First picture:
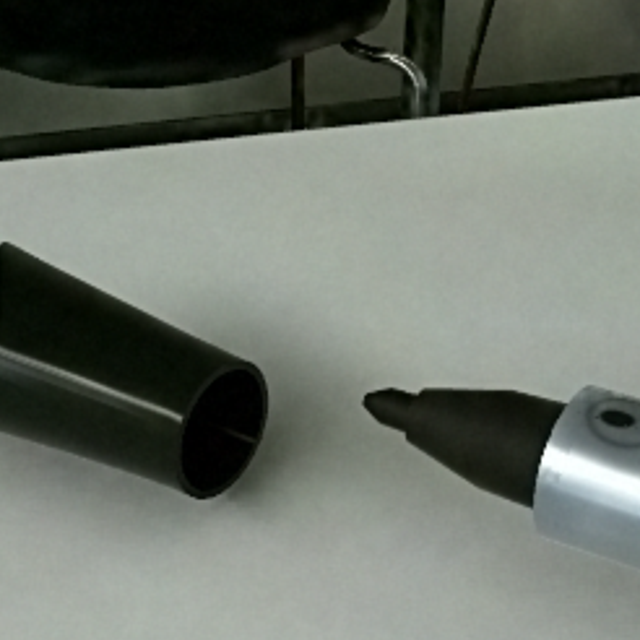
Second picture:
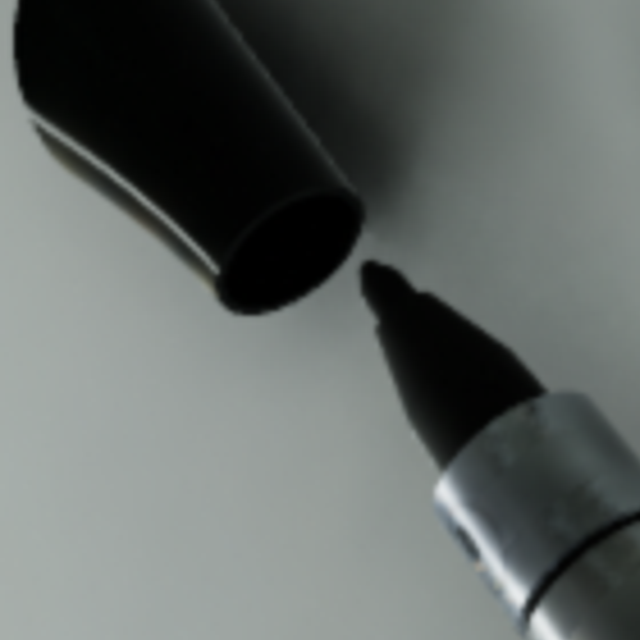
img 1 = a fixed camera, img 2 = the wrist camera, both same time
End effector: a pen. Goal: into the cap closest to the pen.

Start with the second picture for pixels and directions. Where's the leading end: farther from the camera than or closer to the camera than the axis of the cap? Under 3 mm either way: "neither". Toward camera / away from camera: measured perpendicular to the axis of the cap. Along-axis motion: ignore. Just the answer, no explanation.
Closer
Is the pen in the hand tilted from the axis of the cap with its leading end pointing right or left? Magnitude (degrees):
1.4 deg right
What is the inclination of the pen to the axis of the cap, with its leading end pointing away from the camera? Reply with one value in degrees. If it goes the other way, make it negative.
+3.6
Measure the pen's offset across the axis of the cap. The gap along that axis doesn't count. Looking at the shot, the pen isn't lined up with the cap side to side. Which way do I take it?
Left
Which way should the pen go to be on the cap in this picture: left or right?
left
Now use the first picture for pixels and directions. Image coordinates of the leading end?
(364, 399)
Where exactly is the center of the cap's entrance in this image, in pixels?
(222, 430)
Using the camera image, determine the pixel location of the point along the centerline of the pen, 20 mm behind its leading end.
(535, 452)
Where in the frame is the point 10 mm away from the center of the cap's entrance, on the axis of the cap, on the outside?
(298, 463)
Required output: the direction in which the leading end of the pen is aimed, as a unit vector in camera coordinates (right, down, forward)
[-0.83, -0.31, 0.47]
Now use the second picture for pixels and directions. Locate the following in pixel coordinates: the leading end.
(365, 264)
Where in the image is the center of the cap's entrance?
(291, 251)
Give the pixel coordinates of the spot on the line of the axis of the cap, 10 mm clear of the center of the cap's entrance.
(351, 326)
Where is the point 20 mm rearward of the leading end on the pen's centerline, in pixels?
(491, 429)
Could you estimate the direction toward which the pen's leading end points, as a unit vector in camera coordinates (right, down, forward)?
[-0.56, -0.66, 0.51]
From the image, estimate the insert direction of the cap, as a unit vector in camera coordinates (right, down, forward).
[-0.59, -0.67, 0.45]
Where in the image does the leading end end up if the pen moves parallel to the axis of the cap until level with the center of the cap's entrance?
(293, 176)
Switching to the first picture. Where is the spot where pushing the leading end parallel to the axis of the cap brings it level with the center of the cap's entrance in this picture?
(277, 365)
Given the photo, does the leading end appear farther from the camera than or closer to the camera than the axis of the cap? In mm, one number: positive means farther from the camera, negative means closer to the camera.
+5.3
